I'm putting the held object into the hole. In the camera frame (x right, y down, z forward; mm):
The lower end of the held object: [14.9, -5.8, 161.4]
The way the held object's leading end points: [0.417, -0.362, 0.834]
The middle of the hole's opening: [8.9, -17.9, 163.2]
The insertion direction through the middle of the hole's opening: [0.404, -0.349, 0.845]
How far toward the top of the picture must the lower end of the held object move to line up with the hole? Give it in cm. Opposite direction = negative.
1.04
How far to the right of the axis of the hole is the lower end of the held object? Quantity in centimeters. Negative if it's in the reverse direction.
0.80
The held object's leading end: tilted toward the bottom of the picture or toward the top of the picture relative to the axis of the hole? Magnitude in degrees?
up, 0.9 deg
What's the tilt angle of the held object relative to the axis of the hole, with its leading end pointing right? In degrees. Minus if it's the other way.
0.8
